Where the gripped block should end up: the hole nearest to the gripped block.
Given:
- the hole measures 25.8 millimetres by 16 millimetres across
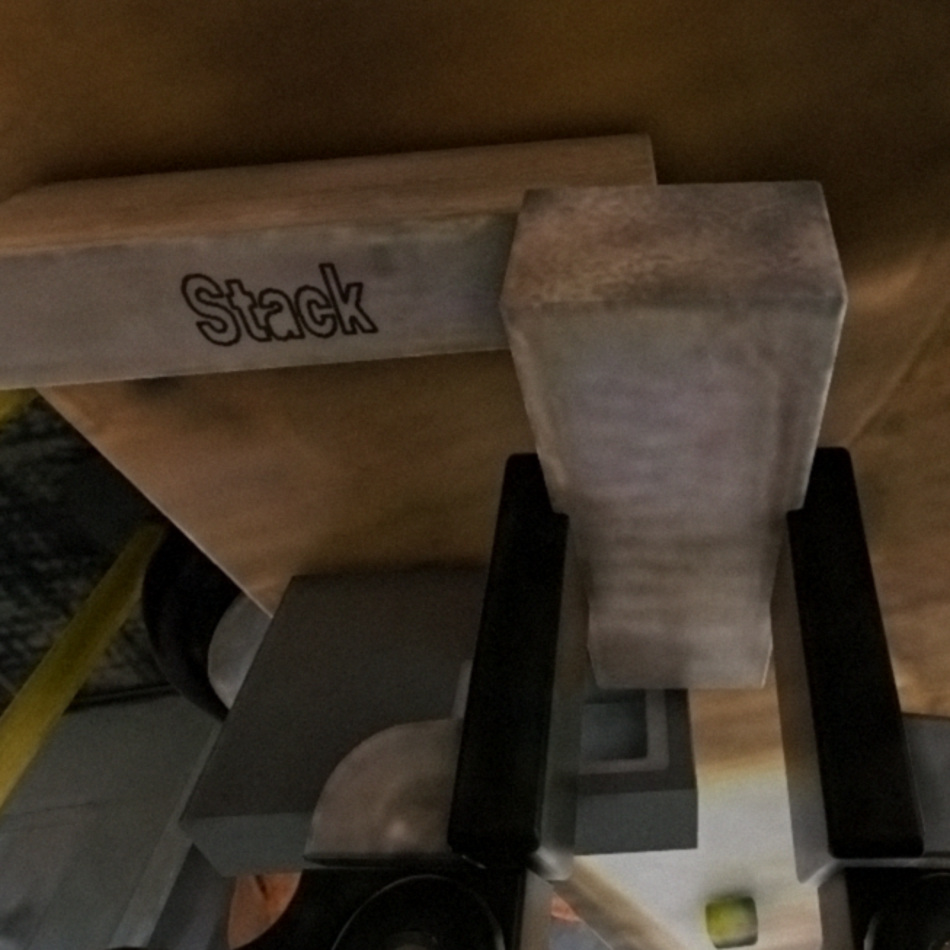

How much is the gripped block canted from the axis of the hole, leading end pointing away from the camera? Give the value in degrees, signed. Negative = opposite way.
14

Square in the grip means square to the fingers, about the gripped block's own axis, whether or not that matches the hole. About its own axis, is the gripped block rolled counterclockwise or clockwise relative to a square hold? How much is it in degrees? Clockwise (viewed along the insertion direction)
0°

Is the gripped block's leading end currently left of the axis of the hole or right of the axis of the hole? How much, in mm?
Right, 19.2 mm

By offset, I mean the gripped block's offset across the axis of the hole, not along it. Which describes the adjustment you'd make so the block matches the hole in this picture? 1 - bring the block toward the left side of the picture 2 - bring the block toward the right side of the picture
1

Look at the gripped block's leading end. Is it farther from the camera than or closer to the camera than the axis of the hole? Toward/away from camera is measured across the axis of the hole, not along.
Farther

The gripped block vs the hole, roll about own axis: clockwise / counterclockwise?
Clockwise

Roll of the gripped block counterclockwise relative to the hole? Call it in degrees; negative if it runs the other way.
-4

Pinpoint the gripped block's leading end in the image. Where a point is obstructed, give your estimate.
[679, 641]

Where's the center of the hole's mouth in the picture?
[558, 710]

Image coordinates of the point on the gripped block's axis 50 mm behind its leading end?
[675, 441]

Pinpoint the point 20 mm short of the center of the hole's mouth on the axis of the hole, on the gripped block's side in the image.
[541, 623]

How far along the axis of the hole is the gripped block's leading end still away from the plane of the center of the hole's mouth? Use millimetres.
3.1 mm

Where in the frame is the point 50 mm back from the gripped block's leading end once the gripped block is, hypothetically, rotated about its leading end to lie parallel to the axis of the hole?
[675, 366]

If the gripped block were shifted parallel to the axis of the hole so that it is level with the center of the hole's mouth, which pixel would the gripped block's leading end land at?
[680, 654]

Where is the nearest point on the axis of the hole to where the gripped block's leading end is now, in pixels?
[556, 698]
